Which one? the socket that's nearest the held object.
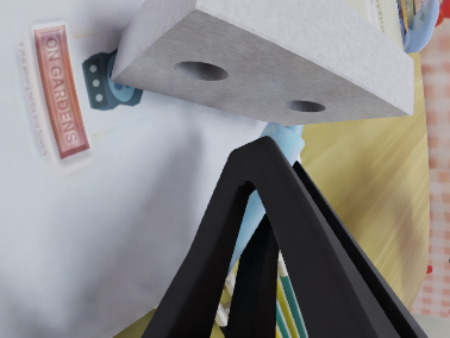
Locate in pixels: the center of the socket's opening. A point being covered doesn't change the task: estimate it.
(303, 106)

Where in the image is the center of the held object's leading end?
(286, 132)

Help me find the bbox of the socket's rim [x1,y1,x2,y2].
[282, 100, 325, 112]

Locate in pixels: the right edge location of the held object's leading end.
(305, 143)

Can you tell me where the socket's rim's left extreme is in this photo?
(282, 104)

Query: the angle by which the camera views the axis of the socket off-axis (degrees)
75

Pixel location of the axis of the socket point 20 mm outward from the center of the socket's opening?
(298, 165)

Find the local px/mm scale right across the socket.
2.9

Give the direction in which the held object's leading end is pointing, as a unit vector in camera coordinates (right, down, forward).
[0.50, -0.85, 0.16]

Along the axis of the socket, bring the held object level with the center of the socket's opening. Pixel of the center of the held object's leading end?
(290, 101)

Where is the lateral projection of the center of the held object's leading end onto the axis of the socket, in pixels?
(301, 136)

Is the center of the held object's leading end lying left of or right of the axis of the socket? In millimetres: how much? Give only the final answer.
4.8 mm left

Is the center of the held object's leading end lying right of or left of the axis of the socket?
Left

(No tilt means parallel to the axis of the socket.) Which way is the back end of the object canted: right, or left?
It's canted left.

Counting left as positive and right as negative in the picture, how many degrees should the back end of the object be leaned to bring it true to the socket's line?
-24°

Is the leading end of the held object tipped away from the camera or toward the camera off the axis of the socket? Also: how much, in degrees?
4 degrees away

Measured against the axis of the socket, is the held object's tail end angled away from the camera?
No

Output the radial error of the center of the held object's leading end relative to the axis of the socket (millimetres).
6.5
